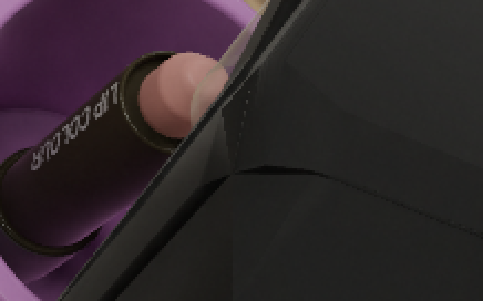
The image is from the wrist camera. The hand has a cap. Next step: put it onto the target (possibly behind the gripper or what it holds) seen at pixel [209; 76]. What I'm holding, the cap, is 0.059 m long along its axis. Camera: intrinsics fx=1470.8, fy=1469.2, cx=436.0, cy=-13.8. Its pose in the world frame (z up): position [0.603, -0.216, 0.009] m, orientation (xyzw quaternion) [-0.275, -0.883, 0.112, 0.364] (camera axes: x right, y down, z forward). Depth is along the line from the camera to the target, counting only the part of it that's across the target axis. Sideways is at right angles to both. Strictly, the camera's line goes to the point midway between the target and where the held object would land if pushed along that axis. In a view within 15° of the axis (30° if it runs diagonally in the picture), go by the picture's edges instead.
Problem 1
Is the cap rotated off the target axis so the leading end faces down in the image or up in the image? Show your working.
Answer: Leading end at [262, 128]
10 mm back along its center line: [297, 90]
If it were straight, that would be at [302, 102]
The difference has a component of 12.3 px up in the image
At about 8.02 px/mm, that's 12.3 / 8.02 = 1.5 mm
Its tail end leans asin(1.5 / 10) = 9° that way, so its leading end points down in the image
Final answer: Down
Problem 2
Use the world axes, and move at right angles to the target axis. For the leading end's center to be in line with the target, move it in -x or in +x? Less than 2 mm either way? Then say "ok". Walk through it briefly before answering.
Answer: Move down in the image ≈ -9.5 mm, along [-0.02, 1.00, 0.00]
Move away from the camera ≈ -0.9 mm, along [-1.00, -0.02, 0.00]
x: -9.5 × -0.02 + -0.9 × -1.0 = 1.1 mm
Final answer: ok
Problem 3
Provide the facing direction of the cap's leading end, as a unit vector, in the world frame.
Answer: [0.05, 0.15, -0.99]
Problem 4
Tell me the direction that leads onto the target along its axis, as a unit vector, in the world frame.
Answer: [0.00, 0.00, -1.00]
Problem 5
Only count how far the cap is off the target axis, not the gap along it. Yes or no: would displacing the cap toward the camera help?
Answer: Yes
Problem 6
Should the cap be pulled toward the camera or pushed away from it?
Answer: pulled
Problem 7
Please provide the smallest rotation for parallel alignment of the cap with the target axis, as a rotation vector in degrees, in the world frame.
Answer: [-9, 3, 0]
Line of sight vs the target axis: 36°
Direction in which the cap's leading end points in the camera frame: [-0.51, 0.54, 0.67]
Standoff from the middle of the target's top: 1.7 mm
